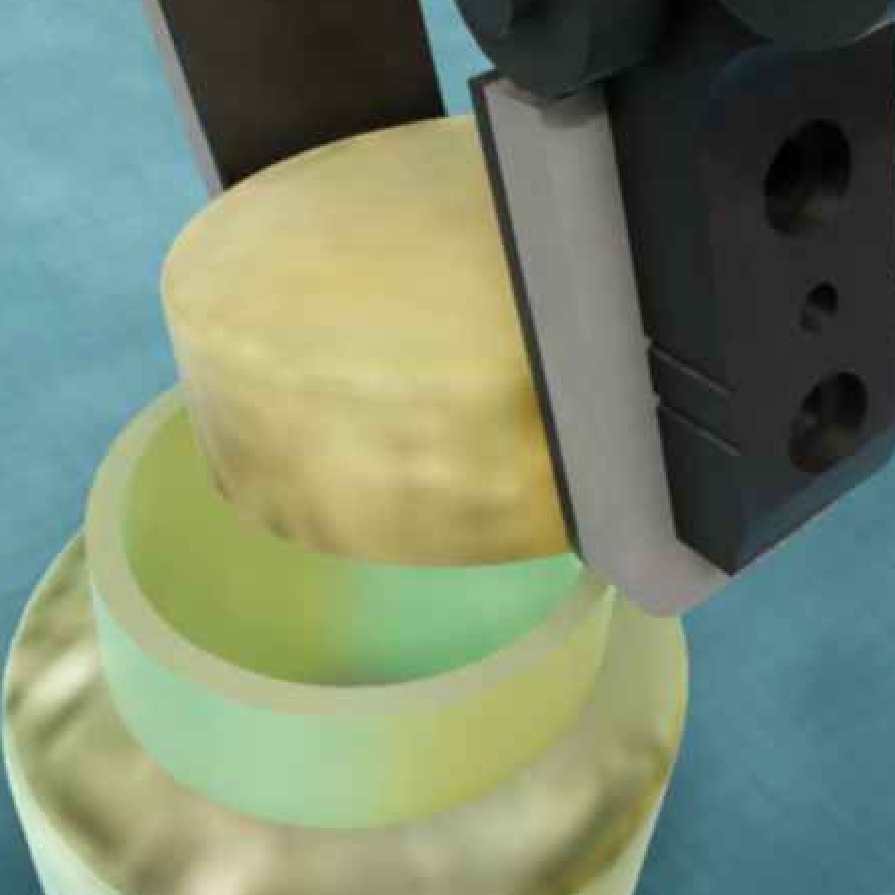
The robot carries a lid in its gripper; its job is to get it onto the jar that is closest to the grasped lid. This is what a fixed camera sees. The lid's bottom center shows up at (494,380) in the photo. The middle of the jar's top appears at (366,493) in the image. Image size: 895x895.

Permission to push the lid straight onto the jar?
No. Swing the lid's rear end 10.0° right and 9.0° towards the camera, pivoting on its bottom. Move the lid 1.0 cm left and 0.6 cm towards the camera. Then slide it straight on.
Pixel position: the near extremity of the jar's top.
(340,720)
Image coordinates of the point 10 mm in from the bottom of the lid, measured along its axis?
(481,272)
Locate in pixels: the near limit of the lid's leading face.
(487,568)
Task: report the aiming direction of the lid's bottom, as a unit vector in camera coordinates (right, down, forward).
[0.06, 0.89, 0.45]
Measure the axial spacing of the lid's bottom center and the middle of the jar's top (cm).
0.7
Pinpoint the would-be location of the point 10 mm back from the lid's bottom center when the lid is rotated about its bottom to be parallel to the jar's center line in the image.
(503,282)
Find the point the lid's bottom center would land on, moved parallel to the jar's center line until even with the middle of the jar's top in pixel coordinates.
(488,445)
